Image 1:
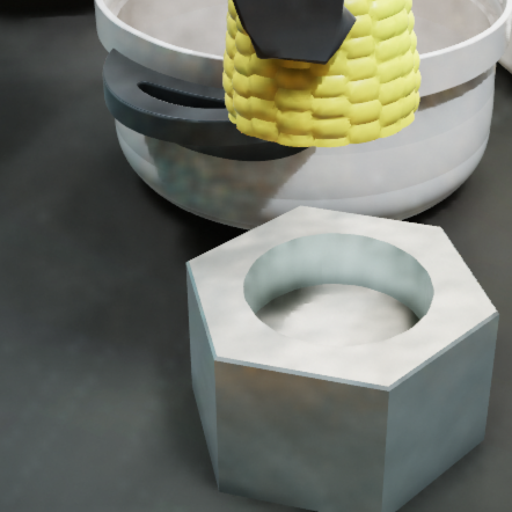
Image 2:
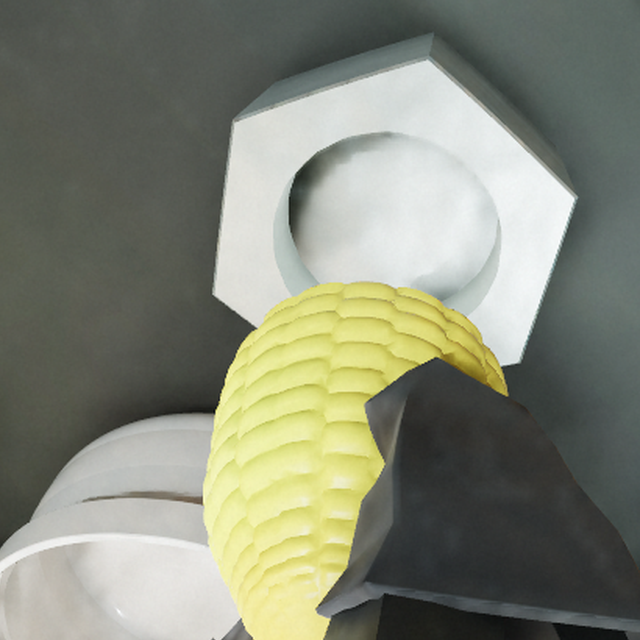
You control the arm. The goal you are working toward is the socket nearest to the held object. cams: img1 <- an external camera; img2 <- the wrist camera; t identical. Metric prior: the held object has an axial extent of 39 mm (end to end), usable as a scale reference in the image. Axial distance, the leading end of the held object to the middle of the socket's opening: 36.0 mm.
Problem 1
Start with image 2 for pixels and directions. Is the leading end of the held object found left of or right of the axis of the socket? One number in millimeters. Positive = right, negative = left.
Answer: +2

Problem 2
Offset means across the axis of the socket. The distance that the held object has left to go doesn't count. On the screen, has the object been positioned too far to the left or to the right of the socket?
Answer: It has been positioned too far to the right.

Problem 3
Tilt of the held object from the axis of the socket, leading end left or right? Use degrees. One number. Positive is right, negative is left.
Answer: -1.1

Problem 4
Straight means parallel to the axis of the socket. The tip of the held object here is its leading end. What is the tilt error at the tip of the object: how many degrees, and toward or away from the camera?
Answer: 5.3° toward the camera

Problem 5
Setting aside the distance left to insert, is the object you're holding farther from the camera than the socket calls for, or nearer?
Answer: Farther

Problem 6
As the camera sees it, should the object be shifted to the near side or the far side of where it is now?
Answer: the near side

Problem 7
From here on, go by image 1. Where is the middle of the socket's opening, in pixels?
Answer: (339, 285)

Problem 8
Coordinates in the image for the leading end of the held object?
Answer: (324, 110)

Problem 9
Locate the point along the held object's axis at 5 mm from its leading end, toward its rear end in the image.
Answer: (323, 85)

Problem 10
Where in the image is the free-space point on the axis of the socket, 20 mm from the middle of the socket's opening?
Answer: (342, 199)

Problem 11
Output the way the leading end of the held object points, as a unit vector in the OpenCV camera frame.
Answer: [0.00, 0.91, 0.42]

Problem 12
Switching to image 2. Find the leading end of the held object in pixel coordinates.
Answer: (366, 399)

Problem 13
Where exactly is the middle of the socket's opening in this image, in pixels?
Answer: (385, 245)

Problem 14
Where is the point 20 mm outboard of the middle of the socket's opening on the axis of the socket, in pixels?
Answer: (373, 297)

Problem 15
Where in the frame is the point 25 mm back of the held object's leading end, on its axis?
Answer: (343, 545)

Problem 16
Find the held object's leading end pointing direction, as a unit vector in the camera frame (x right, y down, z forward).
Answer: [0.10, -0.71, 0.70]

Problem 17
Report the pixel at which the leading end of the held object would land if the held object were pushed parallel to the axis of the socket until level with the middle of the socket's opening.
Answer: (388, 283)

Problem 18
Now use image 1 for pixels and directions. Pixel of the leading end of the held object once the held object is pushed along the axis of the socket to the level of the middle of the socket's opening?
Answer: (320, 268)

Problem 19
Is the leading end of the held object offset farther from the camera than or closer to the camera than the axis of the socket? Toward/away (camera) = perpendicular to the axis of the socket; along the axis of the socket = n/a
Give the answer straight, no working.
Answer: Farther

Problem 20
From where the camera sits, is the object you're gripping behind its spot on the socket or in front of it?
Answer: Behind
